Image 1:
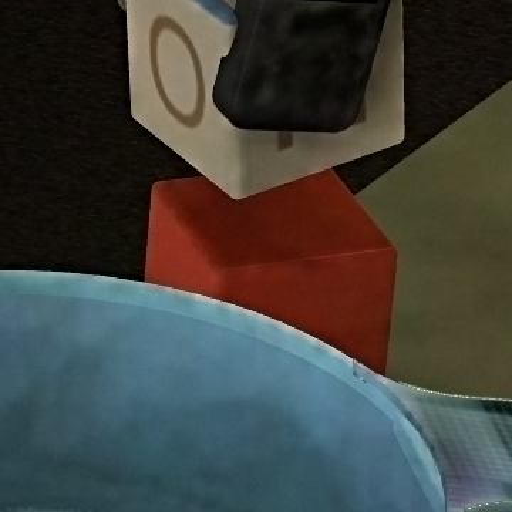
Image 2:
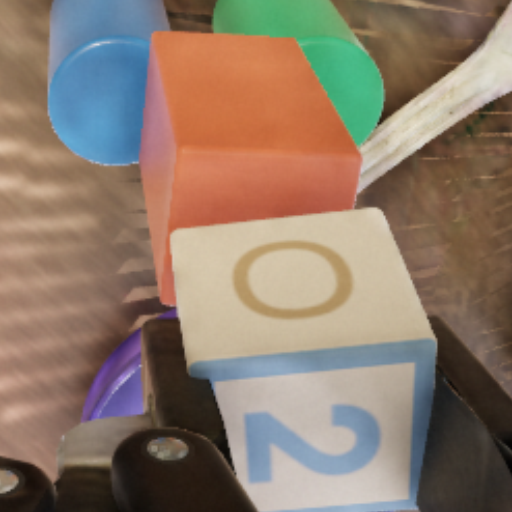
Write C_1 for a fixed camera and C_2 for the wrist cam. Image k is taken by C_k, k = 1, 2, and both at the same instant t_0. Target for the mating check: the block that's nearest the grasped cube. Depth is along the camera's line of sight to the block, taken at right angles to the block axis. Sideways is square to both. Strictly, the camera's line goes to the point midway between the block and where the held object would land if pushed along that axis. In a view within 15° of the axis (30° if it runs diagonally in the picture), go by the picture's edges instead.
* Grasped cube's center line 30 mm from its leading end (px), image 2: (313, 439)
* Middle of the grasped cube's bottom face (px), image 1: (267, 131)
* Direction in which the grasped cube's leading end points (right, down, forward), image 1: [0.01, 0.87, 0.49]
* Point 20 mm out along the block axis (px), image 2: (280, 298)
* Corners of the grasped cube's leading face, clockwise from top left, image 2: (168, 226), (381, 202), (378, 363), (184, 382)
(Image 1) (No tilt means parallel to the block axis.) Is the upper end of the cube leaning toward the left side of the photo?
Yes
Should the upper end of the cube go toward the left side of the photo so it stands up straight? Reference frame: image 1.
No
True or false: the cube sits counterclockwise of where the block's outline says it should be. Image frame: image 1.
True.
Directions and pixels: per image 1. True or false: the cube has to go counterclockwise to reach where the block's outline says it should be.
False.
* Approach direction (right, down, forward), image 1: [-0.09, 0.89, 0.44]
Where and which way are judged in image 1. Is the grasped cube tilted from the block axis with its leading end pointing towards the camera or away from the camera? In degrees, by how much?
Away, 3°
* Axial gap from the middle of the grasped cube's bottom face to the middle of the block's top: 15 mm
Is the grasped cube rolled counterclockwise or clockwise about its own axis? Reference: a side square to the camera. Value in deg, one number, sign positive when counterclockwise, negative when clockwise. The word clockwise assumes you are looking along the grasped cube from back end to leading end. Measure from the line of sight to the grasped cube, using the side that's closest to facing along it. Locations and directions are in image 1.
31
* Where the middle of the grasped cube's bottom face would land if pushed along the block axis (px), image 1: (259, 218)
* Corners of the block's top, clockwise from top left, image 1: (149, 179), (328, 158), (402, 249), (217, 272)
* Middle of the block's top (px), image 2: (259, 234)
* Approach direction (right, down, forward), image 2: [0.02, -0.46, 0.89]
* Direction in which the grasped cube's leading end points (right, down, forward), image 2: [0.02, -0.56, 0.83]
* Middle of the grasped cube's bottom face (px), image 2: (277, 297)
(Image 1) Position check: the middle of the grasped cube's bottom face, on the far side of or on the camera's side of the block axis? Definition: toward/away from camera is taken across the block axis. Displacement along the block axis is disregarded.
Camera's side
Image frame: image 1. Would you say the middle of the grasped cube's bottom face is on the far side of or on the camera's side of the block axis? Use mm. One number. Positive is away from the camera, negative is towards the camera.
-2
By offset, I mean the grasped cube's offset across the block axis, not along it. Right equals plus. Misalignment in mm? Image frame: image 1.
-2 mm
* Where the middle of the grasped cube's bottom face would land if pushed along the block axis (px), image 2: (262, 249)
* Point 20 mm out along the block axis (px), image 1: (285, 97)
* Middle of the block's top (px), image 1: (274, 213)
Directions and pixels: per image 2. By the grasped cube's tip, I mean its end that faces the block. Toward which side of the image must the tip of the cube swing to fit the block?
Left
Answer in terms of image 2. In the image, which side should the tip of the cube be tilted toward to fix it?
Left
